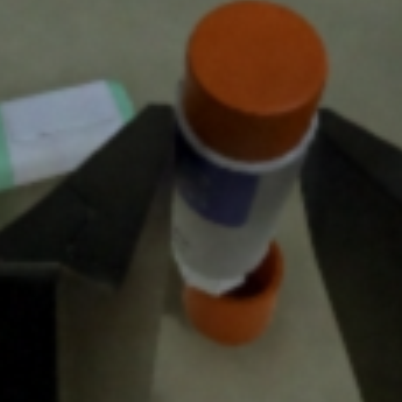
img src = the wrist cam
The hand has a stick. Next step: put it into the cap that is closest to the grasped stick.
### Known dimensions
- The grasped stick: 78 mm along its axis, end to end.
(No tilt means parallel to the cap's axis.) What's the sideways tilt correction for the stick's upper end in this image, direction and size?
Left, 2°
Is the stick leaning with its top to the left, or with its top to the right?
Top to the right
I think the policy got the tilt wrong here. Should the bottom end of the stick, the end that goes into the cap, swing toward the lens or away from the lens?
toward
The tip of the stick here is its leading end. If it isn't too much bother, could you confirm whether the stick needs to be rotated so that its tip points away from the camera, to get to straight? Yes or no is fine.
No
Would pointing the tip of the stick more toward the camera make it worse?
No
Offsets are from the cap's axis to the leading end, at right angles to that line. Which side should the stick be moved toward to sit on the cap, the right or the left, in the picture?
right
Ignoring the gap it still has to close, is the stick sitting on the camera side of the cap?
Yes
